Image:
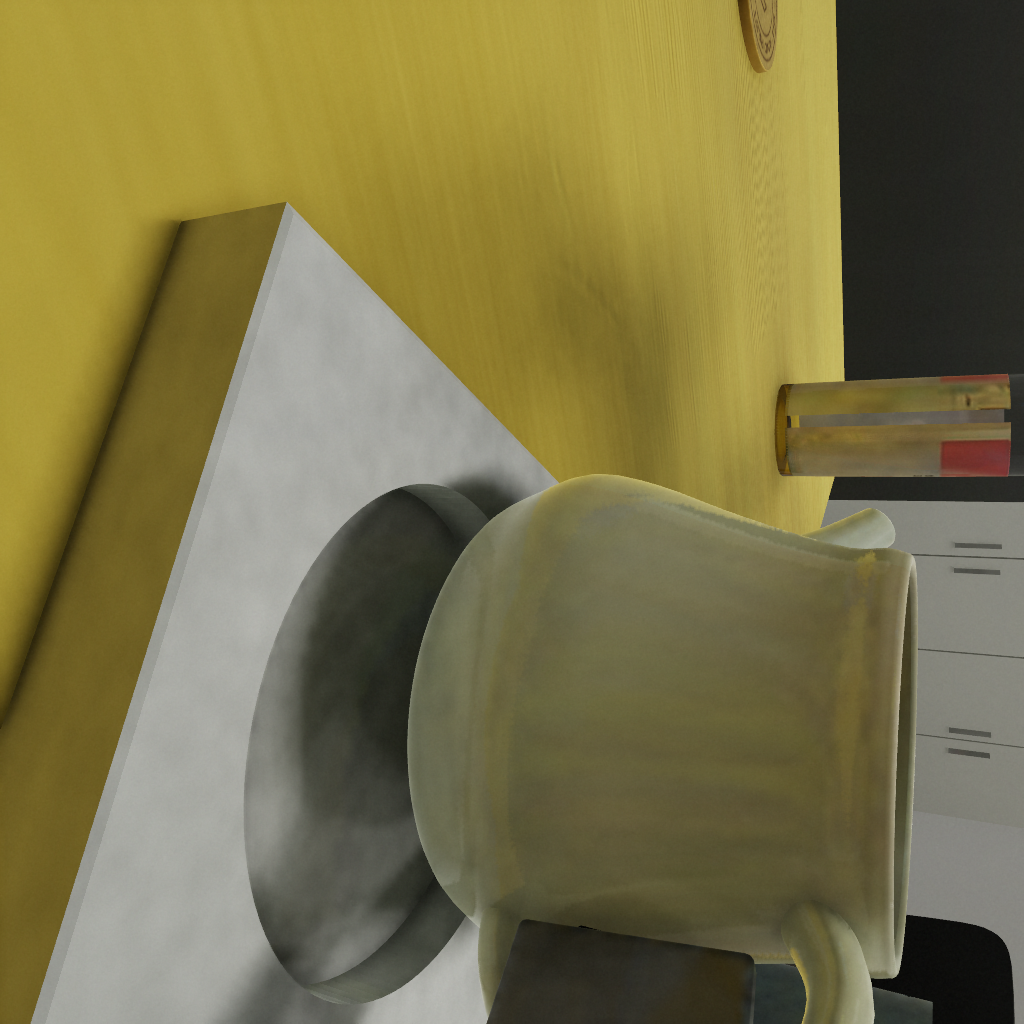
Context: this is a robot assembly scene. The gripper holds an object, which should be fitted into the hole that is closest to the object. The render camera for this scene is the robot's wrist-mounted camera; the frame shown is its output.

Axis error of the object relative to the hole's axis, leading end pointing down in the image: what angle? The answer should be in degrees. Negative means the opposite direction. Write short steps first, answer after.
Leading end at [500, 696]
50 mm back along its center line: [766, 735]
If it were straight, that would be at [768, 732]
The difference has a component of 3.0 px down in the image
At about 6.21 px/mm, that's 3.0 / 6.21 = 0.5 mm
Its back end leans asin(0.5 / 50) = 1° that way, so its leading end points up in the image
Answer: -1
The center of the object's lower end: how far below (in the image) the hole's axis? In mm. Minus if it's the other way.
-7.6
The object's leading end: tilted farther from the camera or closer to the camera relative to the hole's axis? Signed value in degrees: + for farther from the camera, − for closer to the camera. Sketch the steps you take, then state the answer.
If it were straight, the object would be seen about 63° from end-on
It's seen about 62° from end-on
Its back end leans 63 - 62 = 1° closer to the camera, so its leading end points farther from the camera
Answer: 1
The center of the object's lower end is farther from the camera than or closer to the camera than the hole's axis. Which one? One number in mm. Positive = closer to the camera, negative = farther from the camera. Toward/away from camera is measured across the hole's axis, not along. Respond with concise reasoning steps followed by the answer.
Leading end at [500, 696], hole at [423, 729]
Gap along the axis ≈ 2.7 mm
Pushed straight in, it lands at [487, 695]
Its miss has a component of 58.1 px farther from the camera
Scale that way ≈ 2.69 px/mm
Offset = 58.1 / 2.69 = 21.6 mm
Answer: -21.6
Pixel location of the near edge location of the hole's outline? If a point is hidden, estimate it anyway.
[254, 712]
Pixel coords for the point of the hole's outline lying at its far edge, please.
[525, 739]
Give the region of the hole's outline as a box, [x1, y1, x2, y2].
[244, 484, 529, 1003]
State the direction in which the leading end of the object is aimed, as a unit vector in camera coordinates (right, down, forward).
[-0.88, -0.02, 0.47]
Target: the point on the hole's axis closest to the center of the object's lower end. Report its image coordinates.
[437, 731]
